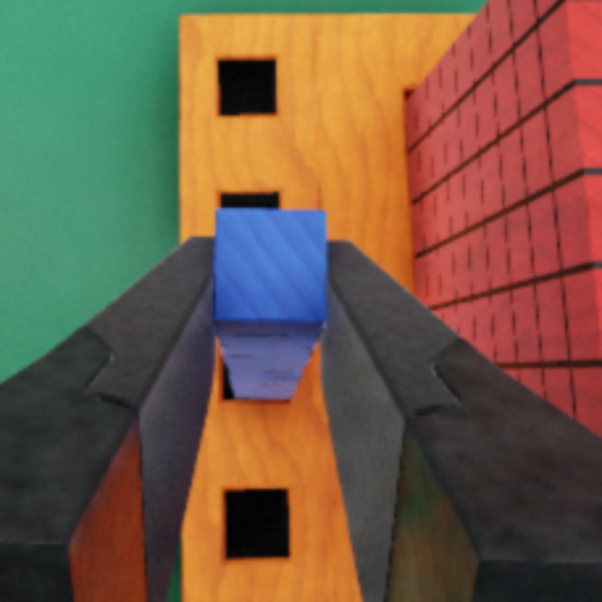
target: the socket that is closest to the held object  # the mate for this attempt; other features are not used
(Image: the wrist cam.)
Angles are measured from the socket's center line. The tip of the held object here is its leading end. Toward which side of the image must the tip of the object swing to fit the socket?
Left
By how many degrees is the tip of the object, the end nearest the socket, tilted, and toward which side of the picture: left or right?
4° to the right
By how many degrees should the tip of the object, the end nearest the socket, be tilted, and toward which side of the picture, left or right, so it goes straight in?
4° to the left
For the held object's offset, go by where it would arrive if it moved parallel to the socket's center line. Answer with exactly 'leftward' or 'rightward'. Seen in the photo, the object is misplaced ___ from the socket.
rightward
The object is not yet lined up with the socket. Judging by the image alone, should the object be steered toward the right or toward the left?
Toward the left
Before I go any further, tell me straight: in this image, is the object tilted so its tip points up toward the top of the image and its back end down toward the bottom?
No
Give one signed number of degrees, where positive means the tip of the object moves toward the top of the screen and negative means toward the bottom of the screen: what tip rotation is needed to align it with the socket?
5
